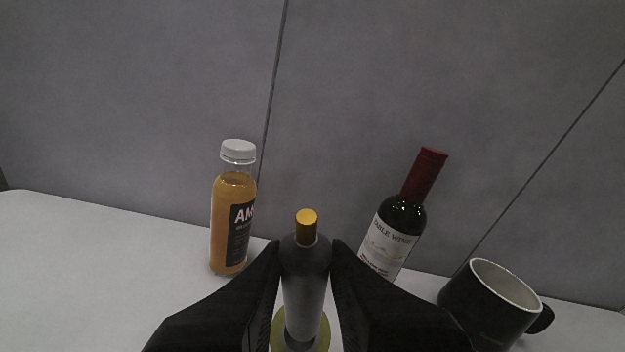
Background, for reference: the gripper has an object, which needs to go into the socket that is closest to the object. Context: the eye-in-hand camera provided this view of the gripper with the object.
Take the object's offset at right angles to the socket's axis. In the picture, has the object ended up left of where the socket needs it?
No
